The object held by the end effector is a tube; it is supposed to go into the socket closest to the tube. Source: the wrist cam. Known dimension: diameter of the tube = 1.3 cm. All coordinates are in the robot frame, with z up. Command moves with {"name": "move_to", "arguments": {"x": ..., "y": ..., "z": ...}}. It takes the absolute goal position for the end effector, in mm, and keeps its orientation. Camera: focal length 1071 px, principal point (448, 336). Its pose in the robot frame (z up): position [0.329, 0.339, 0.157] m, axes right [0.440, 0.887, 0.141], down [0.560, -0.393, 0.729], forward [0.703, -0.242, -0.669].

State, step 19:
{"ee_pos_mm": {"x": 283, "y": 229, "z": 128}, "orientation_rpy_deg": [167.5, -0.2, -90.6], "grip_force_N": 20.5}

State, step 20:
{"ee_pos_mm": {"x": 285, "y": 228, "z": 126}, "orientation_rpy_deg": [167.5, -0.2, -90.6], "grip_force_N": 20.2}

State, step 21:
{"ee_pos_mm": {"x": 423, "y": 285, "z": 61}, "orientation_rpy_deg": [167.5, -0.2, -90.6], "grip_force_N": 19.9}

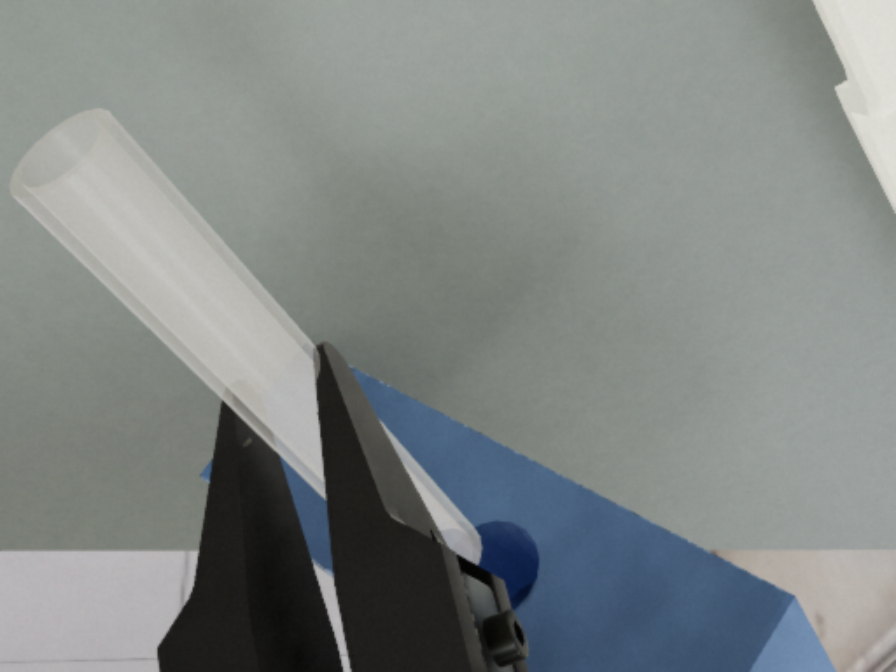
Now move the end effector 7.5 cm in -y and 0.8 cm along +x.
{"name": "move_to", "arguments": {"x": 431, "y": 210, "z": 61}}
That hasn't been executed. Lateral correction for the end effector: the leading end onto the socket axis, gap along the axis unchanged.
{"name": "move_to", "arguments": {"x": 423, "y": 288, "z": 59}}
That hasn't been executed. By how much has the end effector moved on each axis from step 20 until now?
{"x": 138, "y": 57, "z": -65}
